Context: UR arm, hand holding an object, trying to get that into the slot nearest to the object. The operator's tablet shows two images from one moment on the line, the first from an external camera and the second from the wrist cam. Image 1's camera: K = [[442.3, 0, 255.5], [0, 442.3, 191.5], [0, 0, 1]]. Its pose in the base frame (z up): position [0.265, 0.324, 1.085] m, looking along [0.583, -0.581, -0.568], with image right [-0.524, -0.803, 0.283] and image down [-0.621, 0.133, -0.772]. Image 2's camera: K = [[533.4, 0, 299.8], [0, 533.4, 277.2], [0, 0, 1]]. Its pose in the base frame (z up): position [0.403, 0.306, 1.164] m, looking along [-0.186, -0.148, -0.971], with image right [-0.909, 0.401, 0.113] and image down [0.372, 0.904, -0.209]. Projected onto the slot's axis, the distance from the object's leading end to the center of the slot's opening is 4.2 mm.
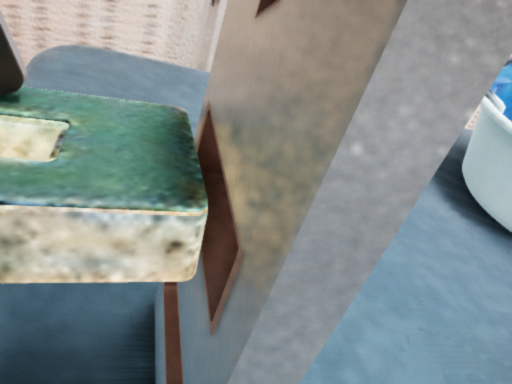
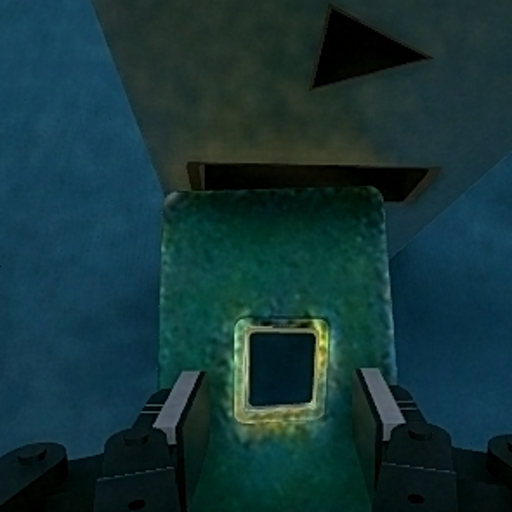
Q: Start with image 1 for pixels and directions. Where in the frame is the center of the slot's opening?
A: (209, 201)
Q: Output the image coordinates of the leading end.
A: (192, 183)
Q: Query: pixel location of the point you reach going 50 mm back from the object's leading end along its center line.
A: (33, 172)
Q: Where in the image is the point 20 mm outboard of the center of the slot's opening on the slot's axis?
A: (147, 194)
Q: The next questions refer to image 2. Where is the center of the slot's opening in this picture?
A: (311, 185)
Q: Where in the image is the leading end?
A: (274, 199)
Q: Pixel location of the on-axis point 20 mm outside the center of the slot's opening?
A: (313, 242)
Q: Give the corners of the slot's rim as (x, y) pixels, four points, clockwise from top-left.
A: (198, 164), (431, 169), (402, 202), (204, 199)
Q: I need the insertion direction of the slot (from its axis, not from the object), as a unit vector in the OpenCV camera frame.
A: [-0.03, -0.98, 0.21]
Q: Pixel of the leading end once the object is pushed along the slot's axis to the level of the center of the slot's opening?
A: (274, 187)
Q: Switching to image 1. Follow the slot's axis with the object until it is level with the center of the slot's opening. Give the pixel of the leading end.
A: (204, 185)
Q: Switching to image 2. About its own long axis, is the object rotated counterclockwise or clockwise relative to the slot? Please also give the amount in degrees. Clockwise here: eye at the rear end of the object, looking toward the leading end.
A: Counterclockwise, 5 degrees
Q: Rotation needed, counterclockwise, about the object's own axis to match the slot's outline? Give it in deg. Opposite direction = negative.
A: -5
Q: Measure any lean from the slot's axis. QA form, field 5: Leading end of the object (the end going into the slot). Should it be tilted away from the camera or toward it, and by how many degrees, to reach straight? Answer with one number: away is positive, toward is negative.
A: 3°
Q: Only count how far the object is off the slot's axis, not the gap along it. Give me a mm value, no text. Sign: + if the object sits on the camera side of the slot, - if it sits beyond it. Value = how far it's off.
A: -1.4
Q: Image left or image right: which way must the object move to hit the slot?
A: Image right
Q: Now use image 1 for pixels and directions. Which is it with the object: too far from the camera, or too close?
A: Too far from the camera, 11.2 mm.
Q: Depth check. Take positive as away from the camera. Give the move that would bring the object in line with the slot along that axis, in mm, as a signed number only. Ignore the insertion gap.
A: -11.2
